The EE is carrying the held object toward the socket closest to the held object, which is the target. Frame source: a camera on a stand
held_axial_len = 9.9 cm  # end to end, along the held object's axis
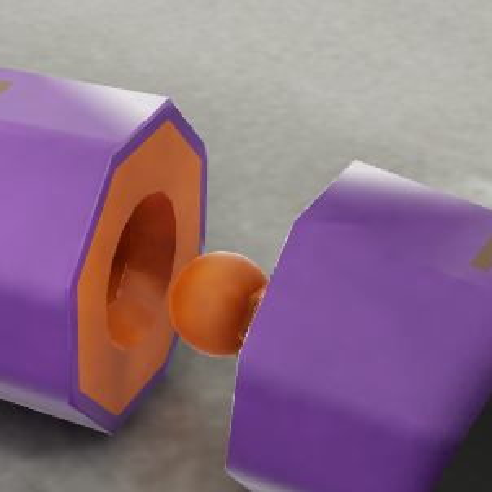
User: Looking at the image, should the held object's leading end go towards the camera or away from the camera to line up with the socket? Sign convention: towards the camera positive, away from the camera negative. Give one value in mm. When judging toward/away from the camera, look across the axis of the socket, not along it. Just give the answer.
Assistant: -2

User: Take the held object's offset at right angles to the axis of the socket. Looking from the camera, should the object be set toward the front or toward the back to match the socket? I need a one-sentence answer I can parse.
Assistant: It should be set toward the back.

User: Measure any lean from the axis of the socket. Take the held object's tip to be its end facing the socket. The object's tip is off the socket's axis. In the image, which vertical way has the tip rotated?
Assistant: Up

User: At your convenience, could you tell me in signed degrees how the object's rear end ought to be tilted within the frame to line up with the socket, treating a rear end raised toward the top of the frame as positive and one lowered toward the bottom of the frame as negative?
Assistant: +4°

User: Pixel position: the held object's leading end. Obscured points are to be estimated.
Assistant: x=175, y=288

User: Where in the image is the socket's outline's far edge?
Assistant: x=168, y=278

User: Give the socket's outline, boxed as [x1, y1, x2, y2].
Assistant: [106, 194, 173, 346]

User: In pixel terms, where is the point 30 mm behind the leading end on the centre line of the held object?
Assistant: x=437, y=380

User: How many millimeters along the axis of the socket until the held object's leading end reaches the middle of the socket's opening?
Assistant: 5 mm

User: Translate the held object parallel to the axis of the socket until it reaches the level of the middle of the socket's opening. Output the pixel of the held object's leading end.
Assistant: x=134, y=277
